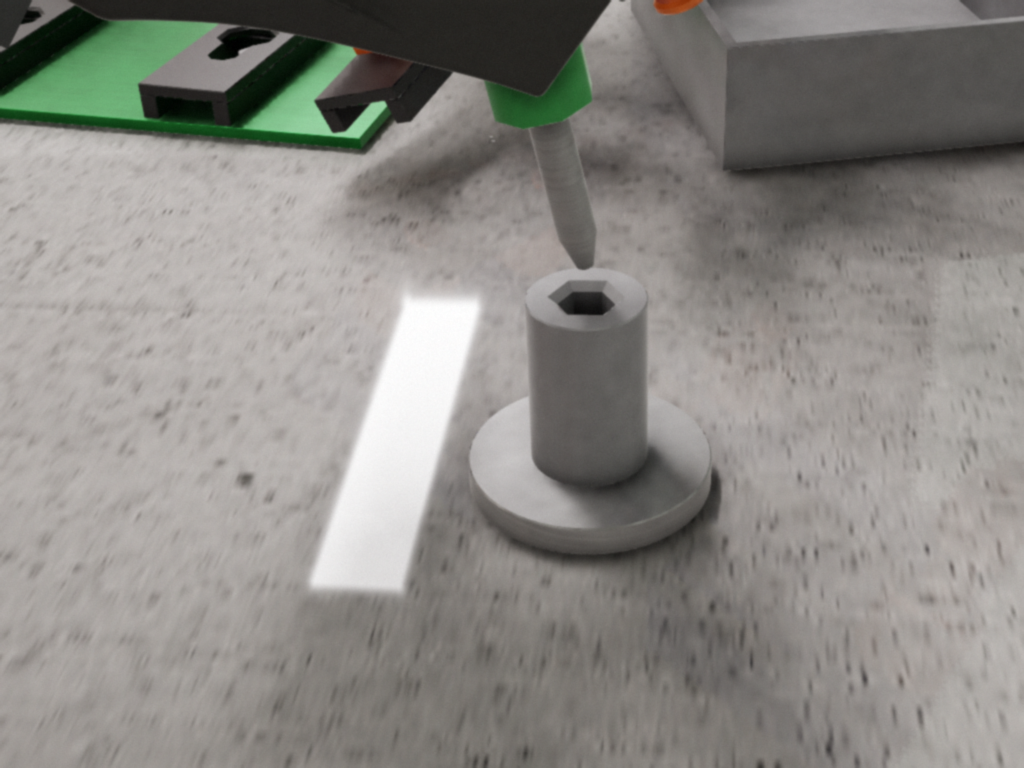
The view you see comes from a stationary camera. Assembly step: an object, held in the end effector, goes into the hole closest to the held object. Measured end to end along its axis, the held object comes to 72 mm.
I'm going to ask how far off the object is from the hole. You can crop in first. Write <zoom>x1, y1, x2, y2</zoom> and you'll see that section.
<zoom>460, 90, 720, 350</zoom>
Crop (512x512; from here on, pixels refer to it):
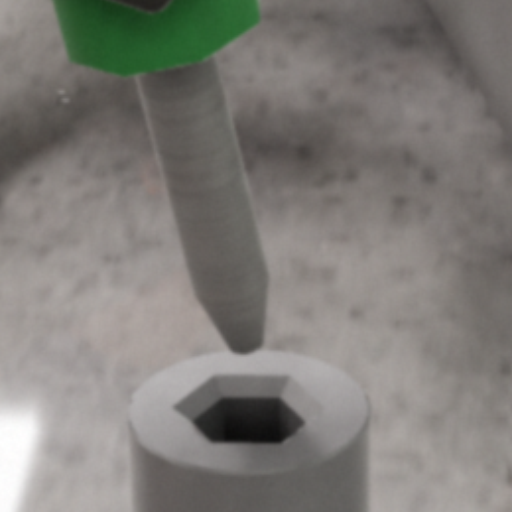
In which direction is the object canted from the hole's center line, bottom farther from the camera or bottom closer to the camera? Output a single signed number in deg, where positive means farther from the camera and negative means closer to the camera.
3
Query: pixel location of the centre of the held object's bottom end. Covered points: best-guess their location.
(247, 346)
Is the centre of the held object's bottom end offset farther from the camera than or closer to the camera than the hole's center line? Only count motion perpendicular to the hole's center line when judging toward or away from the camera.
farther
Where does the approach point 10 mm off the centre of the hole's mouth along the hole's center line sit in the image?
(246, 310)
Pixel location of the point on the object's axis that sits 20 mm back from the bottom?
(197, 152)
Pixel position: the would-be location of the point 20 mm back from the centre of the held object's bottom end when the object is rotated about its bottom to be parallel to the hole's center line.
(243, 141)
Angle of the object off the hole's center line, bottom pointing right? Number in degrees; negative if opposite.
11
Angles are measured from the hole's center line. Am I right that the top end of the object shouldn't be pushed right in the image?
No
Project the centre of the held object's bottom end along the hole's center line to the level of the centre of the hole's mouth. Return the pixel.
(248, 404)
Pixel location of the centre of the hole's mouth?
(248, 408)
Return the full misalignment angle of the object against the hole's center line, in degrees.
12
